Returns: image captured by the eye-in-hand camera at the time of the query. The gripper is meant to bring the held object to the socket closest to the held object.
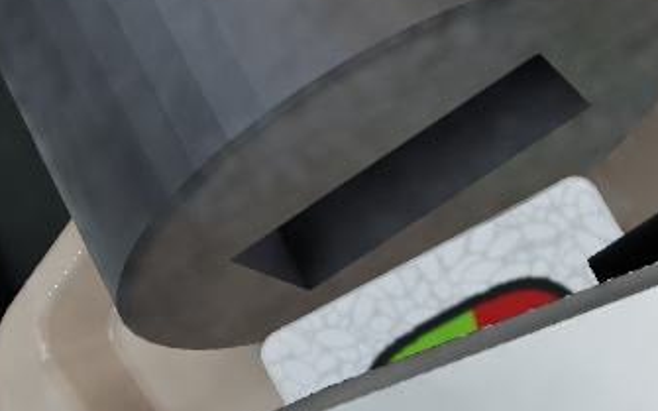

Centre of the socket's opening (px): [415, 180]
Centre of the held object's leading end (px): [426, 282]
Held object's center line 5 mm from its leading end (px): [449, 322]
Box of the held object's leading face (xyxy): [253, 165, 580, 387]
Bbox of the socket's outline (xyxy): [228, 52, 591, 291]
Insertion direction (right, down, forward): [-0.46, -0.82, 0.34]
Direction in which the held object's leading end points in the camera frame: [-0.46, -0.83, 0.32]
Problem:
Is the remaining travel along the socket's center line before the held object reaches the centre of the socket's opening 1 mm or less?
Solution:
No
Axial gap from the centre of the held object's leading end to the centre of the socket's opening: 10.4 mm
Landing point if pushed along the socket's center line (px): [380, 201]
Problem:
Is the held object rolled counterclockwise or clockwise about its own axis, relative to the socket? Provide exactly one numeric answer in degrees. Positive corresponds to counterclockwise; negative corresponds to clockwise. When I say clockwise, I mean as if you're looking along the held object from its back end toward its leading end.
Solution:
-16
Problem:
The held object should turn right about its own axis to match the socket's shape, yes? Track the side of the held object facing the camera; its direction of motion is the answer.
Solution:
No
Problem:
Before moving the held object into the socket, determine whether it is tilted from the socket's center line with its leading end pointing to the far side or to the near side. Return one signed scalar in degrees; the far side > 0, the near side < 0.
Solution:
-1
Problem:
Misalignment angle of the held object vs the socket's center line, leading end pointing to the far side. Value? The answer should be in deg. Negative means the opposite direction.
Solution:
-1
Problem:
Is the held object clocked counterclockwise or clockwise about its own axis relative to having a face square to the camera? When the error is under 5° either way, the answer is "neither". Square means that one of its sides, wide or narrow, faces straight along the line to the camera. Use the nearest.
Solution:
neither
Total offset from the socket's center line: 4.3 mm
